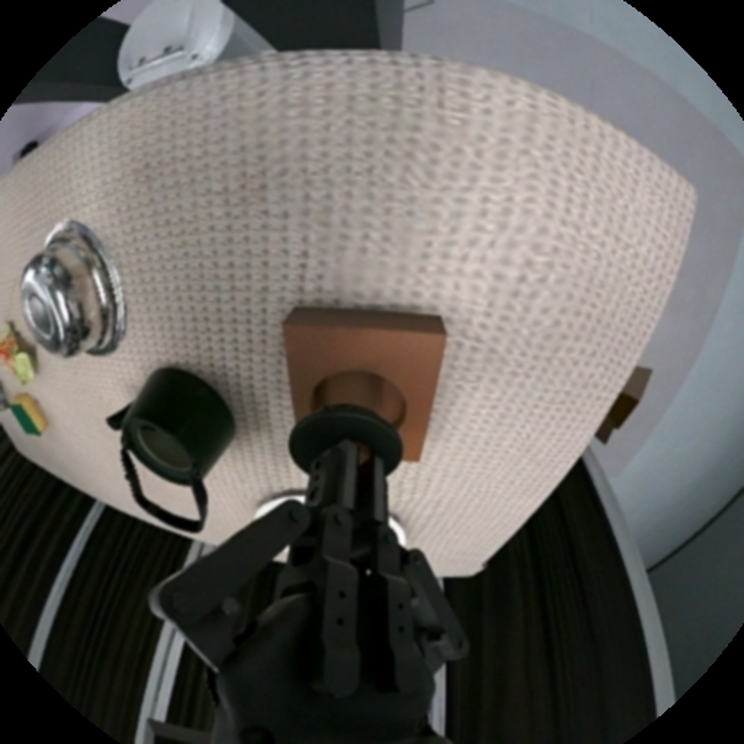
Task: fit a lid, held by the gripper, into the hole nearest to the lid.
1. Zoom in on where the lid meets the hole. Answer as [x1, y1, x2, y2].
[260, 310, 440, 490]
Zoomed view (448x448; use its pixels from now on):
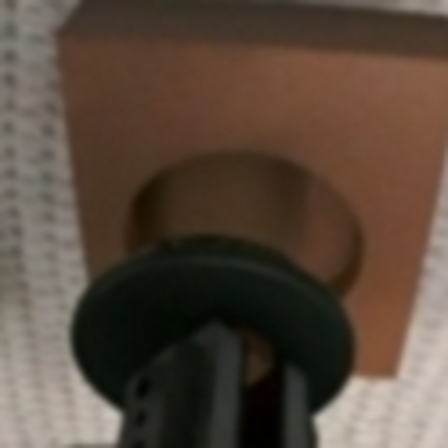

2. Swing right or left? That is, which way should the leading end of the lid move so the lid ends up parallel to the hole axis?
right

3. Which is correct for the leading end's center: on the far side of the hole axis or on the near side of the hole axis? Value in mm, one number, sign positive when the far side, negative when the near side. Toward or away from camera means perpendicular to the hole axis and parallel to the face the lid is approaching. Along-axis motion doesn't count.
-5.8

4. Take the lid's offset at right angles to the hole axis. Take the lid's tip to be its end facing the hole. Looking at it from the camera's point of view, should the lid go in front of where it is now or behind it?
behind

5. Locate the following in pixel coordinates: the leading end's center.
(215, 317)

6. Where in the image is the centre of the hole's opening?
(242, 251)

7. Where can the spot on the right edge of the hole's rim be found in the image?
(361, 269)

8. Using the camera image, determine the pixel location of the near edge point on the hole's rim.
(259, 152)

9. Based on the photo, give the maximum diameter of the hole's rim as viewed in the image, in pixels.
242 px

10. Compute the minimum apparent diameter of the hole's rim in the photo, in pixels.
179 px

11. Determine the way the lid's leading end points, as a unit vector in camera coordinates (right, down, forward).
[0.00, -0.57, 0.82]

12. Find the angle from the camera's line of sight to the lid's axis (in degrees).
47°

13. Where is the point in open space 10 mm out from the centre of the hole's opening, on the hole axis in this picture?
(238, 278)

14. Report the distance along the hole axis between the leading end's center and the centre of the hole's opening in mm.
29.0 mm

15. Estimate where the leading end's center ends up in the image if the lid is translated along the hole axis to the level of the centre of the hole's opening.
(229, 231)

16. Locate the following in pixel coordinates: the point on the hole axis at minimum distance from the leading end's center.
(229, 337)
